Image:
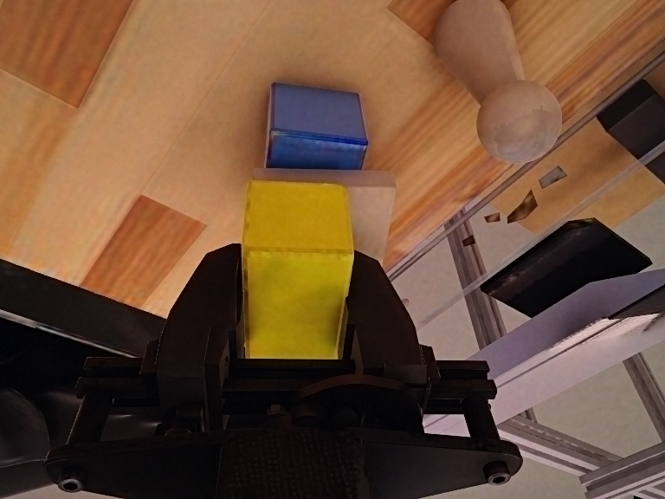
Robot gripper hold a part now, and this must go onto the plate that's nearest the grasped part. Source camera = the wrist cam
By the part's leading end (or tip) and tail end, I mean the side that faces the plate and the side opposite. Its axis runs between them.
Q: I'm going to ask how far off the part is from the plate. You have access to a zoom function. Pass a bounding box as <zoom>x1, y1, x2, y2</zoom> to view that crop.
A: <zoom>140, 60, 460, 380</zoom>
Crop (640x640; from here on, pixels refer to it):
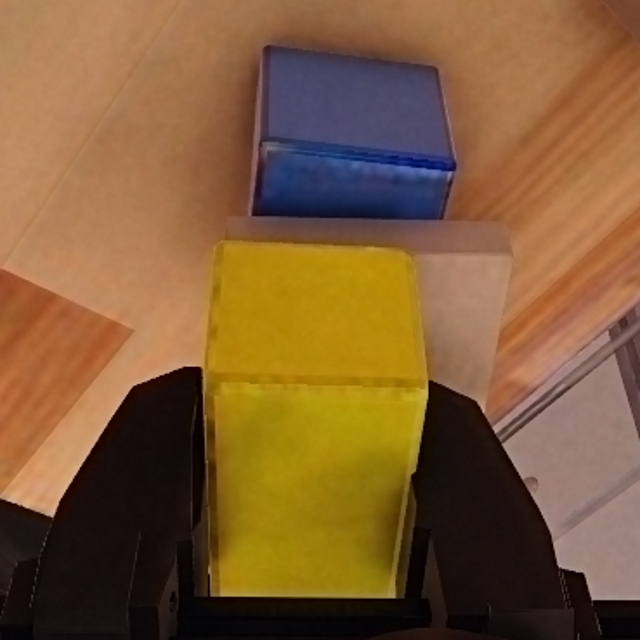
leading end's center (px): (307, 391)
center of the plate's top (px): (362, 362)
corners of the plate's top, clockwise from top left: (221, 249), (518, 255), (478, 454), (230, 453)
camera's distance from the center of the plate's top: 17.8 cm
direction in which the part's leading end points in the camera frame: [-0.05, -0.70, 0.71]
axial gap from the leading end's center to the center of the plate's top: 4.7 mm
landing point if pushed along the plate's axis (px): (307, 370)
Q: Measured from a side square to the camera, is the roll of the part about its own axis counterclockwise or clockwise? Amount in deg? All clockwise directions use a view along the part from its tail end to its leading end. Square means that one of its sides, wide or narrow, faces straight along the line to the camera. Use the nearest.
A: 2° clockwise
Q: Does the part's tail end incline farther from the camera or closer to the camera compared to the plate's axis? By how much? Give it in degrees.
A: 1° closer
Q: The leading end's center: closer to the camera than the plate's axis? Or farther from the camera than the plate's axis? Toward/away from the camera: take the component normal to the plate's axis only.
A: farther
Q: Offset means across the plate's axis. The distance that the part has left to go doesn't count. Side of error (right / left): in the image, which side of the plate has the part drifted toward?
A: Left
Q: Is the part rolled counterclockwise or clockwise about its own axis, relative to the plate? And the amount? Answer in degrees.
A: 1° clockwise
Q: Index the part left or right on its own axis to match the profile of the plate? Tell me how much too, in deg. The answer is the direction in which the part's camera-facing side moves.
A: 1° left
